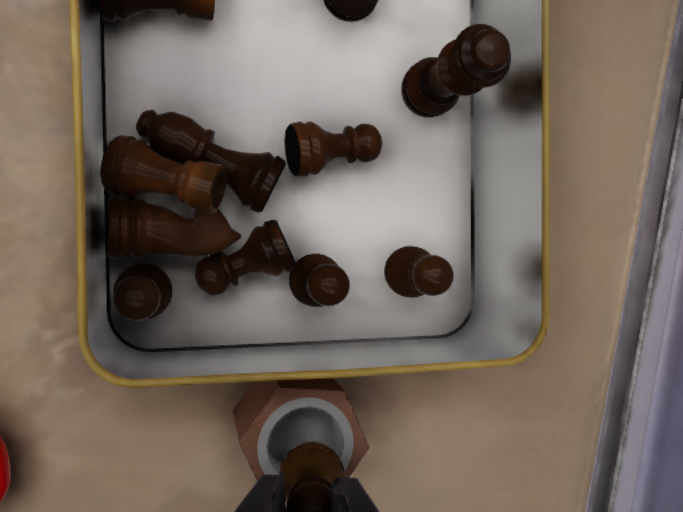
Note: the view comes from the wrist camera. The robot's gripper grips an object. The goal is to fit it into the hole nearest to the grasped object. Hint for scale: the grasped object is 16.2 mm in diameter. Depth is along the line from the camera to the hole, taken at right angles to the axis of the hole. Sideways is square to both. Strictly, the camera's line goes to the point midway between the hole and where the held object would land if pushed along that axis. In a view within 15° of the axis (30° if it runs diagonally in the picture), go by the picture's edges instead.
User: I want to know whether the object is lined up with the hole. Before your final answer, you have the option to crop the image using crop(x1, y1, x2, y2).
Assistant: crop(230, 332, 410, 512)
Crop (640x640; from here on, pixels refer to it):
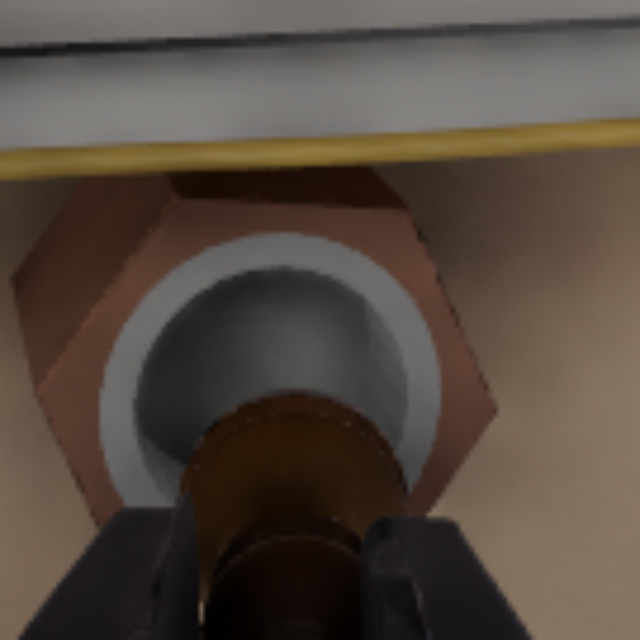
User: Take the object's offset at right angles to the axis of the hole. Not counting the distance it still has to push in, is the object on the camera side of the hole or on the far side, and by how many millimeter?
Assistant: On the far side, 3.0 mm.
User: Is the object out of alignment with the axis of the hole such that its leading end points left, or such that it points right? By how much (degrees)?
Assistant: Right, 9°
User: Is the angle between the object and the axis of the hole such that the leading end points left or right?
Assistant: Right
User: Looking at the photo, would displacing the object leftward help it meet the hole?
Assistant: No
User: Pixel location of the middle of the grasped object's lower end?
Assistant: [292, 492]
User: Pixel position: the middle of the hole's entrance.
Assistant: [272, 404]
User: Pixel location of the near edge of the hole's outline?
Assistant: [212, 284]
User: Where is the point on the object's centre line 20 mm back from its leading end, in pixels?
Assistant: [295, 610]
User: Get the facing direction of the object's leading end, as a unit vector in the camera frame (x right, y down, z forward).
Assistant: [-0.05, -0.04, 1.00]
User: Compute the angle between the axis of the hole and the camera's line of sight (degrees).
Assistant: 20°
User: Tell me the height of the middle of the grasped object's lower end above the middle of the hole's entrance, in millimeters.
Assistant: 9.2 mm
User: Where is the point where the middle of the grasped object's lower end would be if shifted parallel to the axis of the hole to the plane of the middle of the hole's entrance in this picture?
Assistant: [271, 449]
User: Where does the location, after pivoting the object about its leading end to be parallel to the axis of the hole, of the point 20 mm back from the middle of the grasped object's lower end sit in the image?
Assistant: [347, 603]
